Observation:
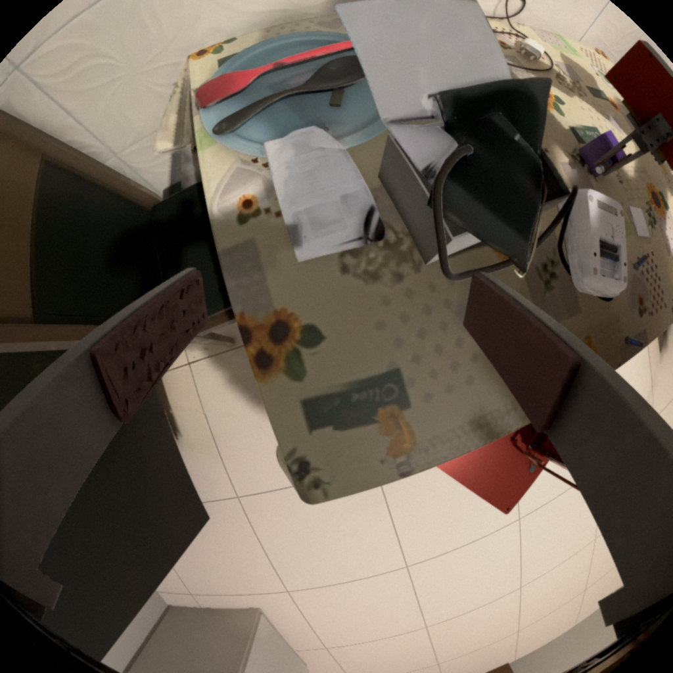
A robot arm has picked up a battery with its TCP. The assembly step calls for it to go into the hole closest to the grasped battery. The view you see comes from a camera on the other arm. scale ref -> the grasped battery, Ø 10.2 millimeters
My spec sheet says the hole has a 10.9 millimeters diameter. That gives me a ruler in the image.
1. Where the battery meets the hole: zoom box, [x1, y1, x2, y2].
[550, 90, 650, 190]
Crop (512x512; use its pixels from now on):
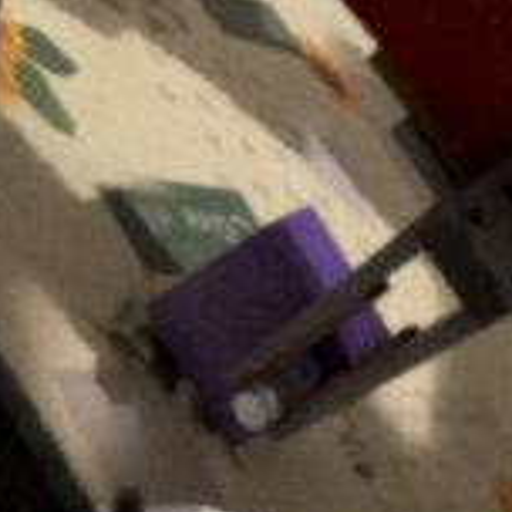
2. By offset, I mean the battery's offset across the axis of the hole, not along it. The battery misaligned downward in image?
Yes
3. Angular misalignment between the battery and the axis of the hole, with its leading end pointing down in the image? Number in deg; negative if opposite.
-2
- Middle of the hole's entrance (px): (315, 355)
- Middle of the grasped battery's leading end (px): (305, 368)
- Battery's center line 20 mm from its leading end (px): (281, 387)
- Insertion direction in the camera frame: [0.84, -0.55, 0.01]
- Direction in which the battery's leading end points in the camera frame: [0.82, -0.57, -0.02]
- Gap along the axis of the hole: 2 mm
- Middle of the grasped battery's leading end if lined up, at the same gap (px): (312, 356)
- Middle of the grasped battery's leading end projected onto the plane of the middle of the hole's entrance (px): (308, 366)
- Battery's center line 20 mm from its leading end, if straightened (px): (281, 384)
